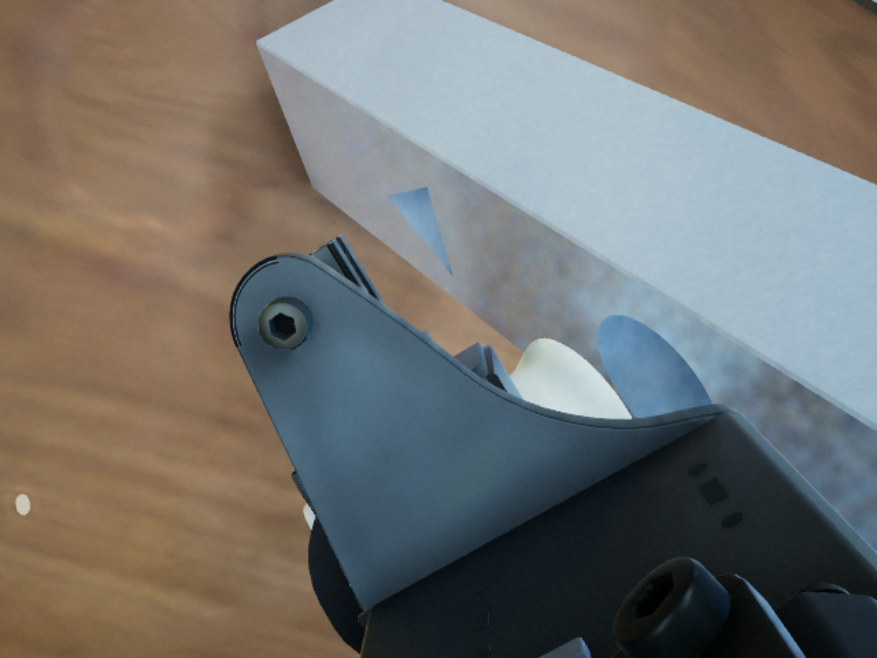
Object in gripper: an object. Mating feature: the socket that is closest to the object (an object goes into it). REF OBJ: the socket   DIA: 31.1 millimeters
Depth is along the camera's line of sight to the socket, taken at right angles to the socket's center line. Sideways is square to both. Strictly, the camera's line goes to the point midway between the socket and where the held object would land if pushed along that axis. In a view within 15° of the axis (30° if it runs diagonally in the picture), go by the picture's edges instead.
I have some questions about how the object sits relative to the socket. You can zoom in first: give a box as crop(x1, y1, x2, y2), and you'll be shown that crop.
crop(490, 200, 800, 510)
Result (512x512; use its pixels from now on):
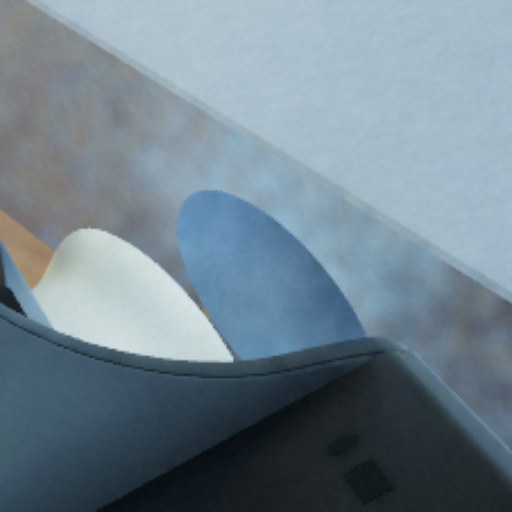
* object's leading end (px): (157, 345)
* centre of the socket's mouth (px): (273, 310)
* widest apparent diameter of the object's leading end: 285 px
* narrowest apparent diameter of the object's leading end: 106 px
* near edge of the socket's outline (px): (328, 272)
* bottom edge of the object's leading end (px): (246, 459)
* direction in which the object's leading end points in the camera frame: [0.79, -0.54, 0.30]
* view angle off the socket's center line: 65.1°
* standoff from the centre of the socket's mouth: 14.3 mm
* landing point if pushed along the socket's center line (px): (256, 272)

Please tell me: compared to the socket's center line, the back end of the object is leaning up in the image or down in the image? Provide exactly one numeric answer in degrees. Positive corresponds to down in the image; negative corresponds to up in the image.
0.8

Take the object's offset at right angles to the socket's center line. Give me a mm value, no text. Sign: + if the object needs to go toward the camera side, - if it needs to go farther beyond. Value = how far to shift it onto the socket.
-2.4

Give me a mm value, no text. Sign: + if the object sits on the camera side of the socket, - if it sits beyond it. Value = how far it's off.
2.4

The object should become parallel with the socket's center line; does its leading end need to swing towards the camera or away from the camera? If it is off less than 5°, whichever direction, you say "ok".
ok

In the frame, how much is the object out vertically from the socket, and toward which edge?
4.4 mm, toward the top edge

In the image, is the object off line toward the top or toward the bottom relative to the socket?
Toward the top
